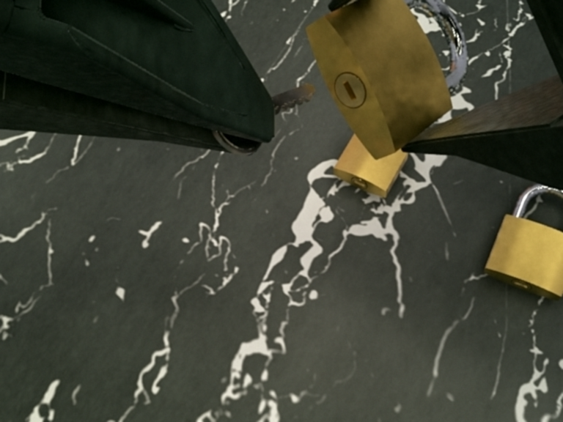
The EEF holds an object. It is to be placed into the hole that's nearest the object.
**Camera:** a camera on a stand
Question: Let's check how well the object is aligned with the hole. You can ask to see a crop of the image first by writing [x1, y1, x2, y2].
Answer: [250, 20, 390, 160]
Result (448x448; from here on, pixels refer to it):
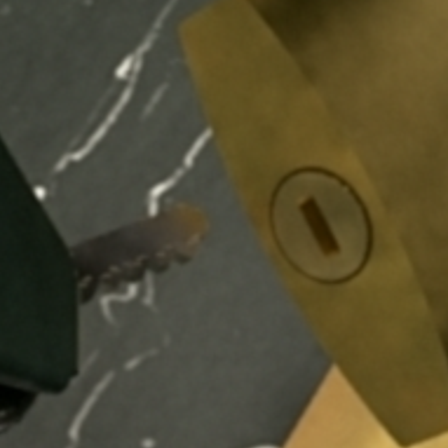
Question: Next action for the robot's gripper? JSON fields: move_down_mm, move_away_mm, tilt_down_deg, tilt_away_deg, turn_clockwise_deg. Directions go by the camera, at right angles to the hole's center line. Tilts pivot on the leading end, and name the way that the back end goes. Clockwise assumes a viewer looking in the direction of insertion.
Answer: {"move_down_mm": 6.4, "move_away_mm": -3.0, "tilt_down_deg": 6, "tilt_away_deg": 0, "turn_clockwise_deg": 2}
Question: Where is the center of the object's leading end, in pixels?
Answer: [200, 220]
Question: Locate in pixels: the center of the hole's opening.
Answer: [319, 226]
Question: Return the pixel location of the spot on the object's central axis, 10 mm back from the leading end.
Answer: [131, 247]
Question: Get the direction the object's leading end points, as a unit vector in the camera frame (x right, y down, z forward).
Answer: [0.66, -0.37, 0.65]
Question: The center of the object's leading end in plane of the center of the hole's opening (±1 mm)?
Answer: No
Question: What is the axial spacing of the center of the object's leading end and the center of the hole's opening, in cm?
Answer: 1.08
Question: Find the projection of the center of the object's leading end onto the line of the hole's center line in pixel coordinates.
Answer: [255, 266]
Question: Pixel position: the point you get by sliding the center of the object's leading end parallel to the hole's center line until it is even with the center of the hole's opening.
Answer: [265, 181]
